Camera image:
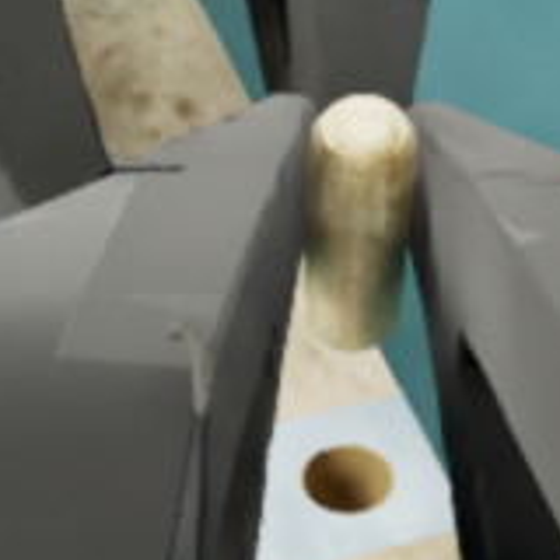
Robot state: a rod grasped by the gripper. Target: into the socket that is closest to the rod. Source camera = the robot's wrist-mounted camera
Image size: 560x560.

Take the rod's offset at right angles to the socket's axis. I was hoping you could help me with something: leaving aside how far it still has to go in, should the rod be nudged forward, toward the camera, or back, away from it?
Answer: forward
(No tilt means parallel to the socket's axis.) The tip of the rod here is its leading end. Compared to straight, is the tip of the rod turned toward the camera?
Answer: No
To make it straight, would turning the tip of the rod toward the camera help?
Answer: Yes
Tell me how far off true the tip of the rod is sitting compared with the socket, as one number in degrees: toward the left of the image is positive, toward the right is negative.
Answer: 2.0°
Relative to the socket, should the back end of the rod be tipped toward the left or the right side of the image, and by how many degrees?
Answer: Toward the left side, 2.0 degrees
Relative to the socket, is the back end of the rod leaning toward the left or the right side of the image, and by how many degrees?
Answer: Toward the right side, 2.0 degrees
